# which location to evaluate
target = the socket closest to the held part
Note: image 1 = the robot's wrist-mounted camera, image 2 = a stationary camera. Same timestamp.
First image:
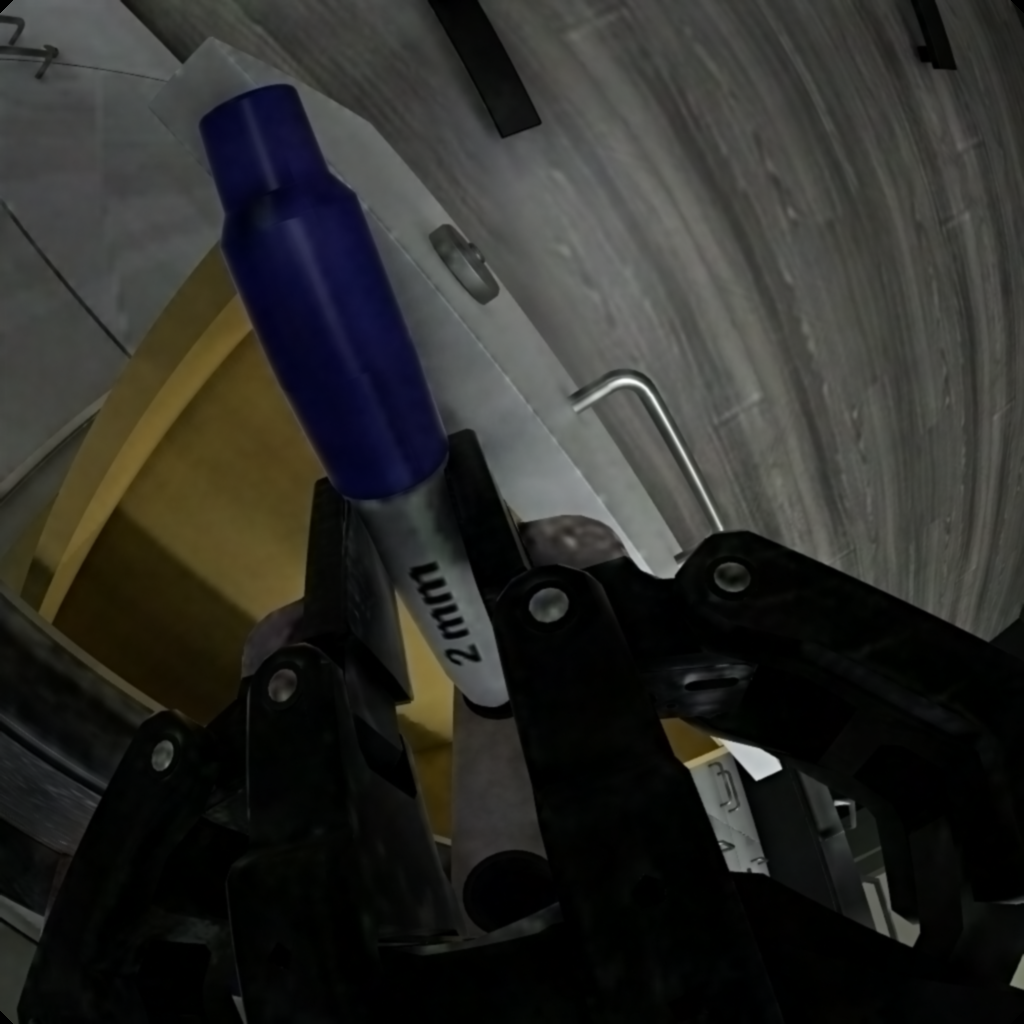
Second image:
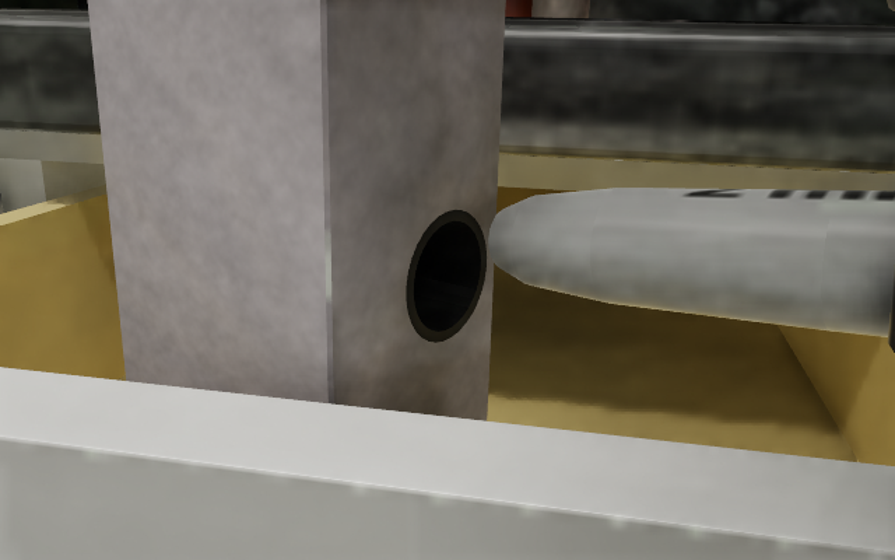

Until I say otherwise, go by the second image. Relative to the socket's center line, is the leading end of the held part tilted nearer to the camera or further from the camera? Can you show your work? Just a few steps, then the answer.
If it were straight, the held part would be seen about 60° from end-on
It's seen about 59° from end-on
Its back end leans 60 - 59 = 1° nearer to the camera, so its leading end points further from the camera
So: further
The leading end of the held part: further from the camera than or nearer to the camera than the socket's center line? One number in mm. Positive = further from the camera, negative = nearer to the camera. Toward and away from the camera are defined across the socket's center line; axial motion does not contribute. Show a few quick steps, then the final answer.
The second image: leading end at (503, 238), socket at (449, 276)
The first image: leading end at (495, 691), socket at (501, 686)
Let g be the gap along the axis, d the offset away from the second image's camera, and s the offset downward in the second image
s ≈ -8.5 mm
In the second image it looks 7.6 mm out along the axis: 0.84 g + 0.54 d + 0.02 s = 7.6
In the first image it looks -2.3 mm across the axis (right is positive): -0.83 d + 0.56 s = -2.3
Solving: g = 11.2 mm, d = -3.0 mm
So: -3.0
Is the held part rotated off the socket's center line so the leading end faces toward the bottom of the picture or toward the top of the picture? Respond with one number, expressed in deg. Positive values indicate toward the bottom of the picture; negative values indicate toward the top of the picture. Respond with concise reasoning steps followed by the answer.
Leading end at (503, 238)
50 mm back along its center line: (822, 259)
If it were straight, that would be at (817, 296)
The difference has a component of 36.8 px toward the top of the picture
At about 7.42 px/mm, that's 36.8 / 7.42 = 5.0 mm
Its back end leans asin(5.0 / 50) = 6° that way, so its leading end points toward the bottom of the picture
So: 6
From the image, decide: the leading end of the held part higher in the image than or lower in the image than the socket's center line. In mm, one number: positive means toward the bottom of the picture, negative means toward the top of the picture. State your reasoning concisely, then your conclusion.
Leading end at (503, 238), socket at (449, 276)
Gap along the axis ≈ 11.1 mm
Pushed straight in, it lands at (450, 228)
Its miss has a component of 47.1 px toward the top of the picture
Scale that way ≈ 5.55 px/mm
Offset = 47.1 / 5.55 = 8.5 mm
So: -8.5
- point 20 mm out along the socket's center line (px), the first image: (486, 649)
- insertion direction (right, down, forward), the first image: [0.20, 0.78, 0.59]
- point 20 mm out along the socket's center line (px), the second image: (546, 298)
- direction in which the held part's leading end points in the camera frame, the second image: [-0.82, -0.09, 0.57]
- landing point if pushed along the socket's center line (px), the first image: (503, 710)
